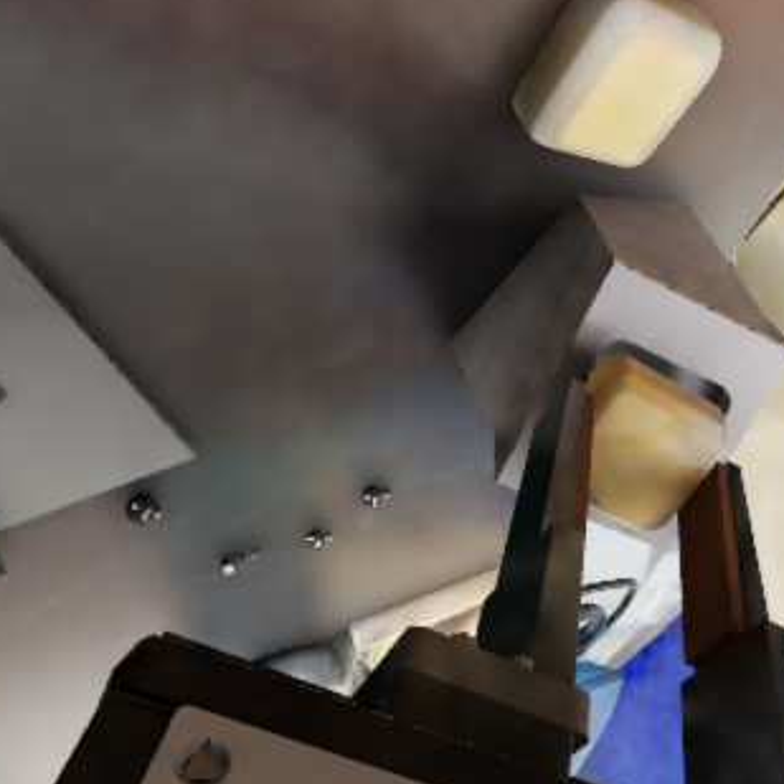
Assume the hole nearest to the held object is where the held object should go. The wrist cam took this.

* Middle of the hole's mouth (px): [639, 426]
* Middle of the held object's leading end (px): [631, 435]
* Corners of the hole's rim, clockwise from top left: [610, 332], [739, 394], [665, 510], [541, 458]
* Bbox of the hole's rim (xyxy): [541, 332, 739, 510]
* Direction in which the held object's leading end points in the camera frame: [-0.06, -0.50, 0.87]
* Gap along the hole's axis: 3.4 mm
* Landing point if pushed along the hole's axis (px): [629, 429]
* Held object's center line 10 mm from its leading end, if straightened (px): [638, 455]
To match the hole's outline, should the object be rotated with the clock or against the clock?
against
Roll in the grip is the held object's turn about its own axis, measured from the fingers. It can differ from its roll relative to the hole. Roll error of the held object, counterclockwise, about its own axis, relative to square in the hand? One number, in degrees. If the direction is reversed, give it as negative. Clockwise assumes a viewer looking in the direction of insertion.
0.0
